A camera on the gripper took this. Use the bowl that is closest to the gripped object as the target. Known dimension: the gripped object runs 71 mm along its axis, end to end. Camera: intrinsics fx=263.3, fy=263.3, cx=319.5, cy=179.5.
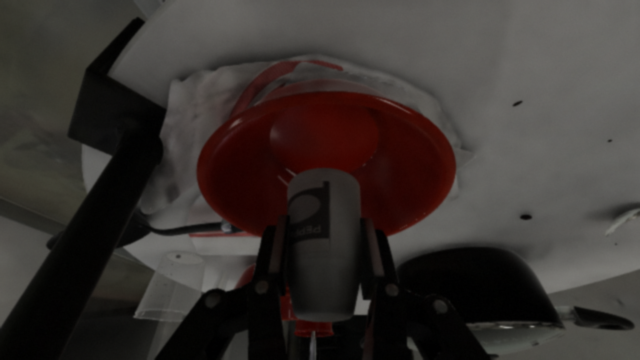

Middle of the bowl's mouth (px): x=325, y=198
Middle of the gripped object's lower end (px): x=323, y=190
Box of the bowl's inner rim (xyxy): [206, 104, 445, 245]
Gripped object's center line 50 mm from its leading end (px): x=323, y=271
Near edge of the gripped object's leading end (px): x=323, y=167
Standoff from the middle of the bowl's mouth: 4 mm
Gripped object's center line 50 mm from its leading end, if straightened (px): x=325, y=271
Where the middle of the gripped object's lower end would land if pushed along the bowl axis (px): x=323, y=185

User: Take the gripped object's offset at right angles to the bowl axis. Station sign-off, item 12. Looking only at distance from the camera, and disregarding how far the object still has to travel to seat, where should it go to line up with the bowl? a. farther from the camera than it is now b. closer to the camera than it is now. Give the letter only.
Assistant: a

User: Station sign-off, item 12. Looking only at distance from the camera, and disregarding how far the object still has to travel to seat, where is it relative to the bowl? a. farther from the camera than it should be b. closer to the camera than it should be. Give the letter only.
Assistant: b

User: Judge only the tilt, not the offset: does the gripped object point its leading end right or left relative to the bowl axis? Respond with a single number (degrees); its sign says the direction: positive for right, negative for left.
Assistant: 0.9

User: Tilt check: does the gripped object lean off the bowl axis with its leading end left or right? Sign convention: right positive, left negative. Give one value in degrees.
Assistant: 0.9
